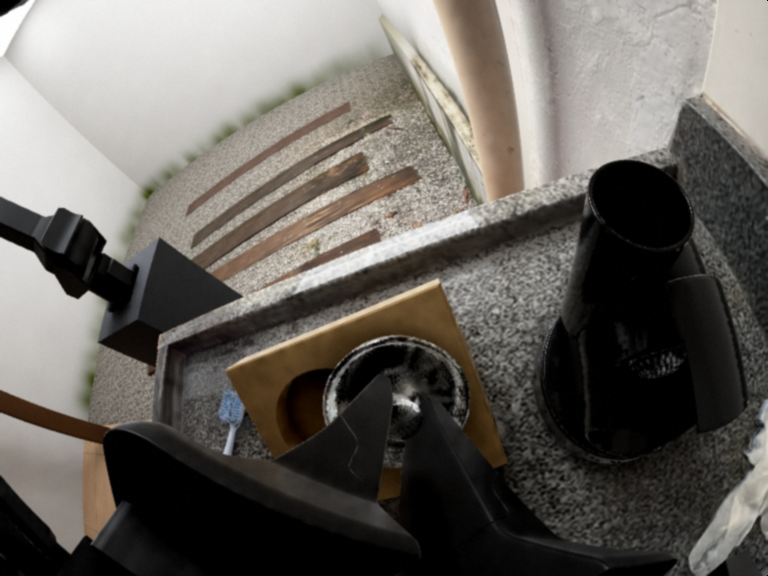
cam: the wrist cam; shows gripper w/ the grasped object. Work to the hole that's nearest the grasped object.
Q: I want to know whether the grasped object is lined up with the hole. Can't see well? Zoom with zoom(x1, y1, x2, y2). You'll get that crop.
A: zoom(180, 150, 600, 570)
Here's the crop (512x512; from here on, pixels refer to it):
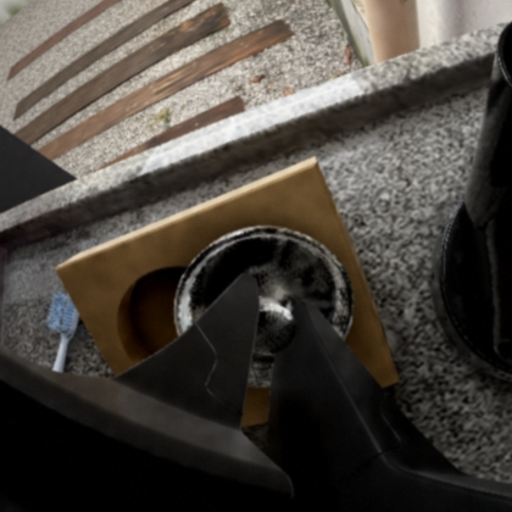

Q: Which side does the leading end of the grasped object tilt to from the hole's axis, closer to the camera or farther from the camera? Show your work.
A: Leading end at (263,302)
10 mm back along its center line: (266,319)
If it were straight, that would be at (259,320)
The difference has a component of 2.8 px closer to the camera
At about 3.6 px/mm, that's 2.8 / 3.6 = 0.8 mm
Its back end leans asin(0.8 / 10) = 5° that way, so its leading end points farther from the camera
Answer: Farther

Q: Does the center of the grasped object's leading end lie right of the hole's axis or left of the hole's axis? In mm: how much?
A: 15.6 mm right

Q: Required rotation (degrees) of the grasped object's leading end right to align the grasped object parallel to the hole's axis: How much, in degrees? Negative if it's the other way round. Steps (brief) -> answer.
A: Leading end at (263,302)
10 mm back along its center line: (266,319)
If it were straight, that would be at (259,320)
The difference has a component of 6.3 px right
At about 4.16 px/mm, that's 6.3 / 4.16 = 1.5 mm
Its back end leans asin(1.5 / 10) = 9° that way, so its leading end points left
Answer: 9

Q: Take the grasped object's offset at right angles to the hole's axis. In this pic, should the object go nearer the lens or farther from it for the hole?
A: Farther

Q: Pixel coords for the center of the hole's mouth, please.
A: (189,338)

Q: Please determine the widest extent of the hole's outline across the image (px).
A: 156

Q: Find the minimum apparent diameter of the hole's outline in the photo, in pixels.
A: 125

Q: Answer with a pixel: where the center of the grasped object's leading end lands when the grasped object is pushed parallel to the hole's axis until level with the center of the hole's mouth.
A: (264,294)
